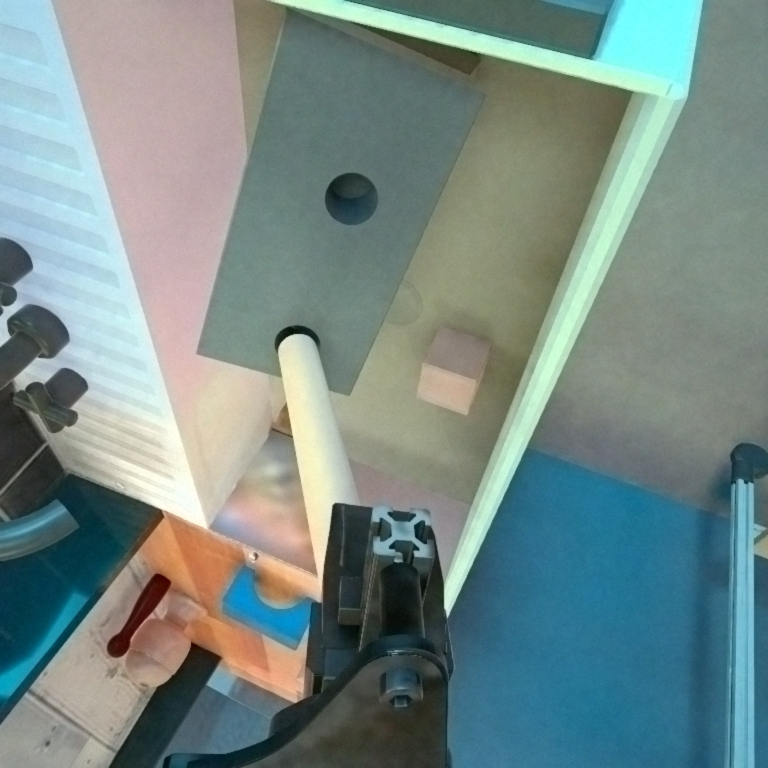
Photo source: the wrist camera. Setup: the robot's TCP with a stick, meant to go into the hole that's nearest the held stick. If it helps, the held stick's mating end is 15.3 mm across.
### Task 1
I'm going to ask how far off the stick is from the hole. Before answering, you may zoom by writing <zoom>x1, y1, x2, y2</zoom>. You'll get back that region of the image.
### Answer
<zoom>210, 290, 370, 450</zoom>
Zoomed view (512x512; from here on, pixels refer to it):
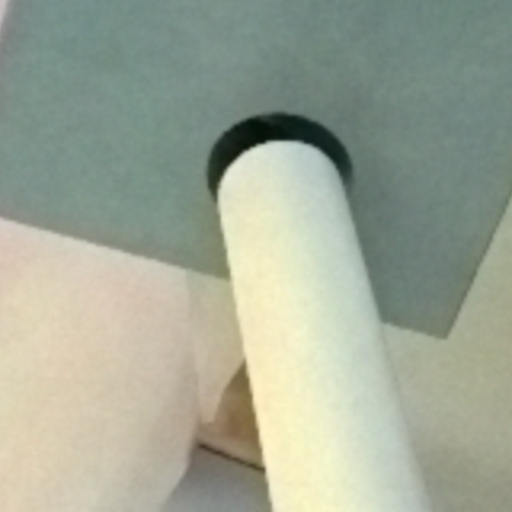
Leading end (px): [280, 193]
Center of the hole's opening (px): [280, 176]
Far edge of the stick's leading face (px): [275, 245]
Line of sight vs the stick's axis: 32°
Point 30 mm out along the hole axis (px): [265, 323]
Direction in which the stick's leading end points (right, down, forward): [-0.24, -0.56, 0.80]
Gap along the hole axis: 7.4 mm
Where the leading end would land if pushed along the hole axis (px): [283, 160]
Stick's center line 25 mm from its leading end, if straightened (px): [268, 319]

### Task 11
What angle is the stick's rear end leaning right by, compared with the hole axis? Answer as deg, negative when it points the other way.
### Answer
+10

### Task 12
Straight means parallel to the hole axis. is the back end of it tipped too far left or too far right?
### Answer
right

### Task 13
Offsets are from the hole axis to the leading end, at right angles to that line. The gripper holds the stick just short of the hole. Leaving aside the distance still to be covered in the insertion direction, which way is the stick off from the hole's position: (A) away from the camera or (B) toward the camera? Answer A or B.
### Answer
B

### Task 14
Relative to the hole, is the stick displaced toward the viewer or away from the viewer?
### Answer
Toward the viewer

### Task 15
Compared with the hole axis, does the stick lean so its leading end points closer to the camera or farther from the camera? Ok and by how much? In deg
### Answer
3° farther

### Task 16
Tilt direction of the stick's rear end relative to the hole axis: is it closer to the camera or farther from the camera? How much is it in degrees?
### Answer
3° closer
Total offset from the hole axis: 2.5 mm
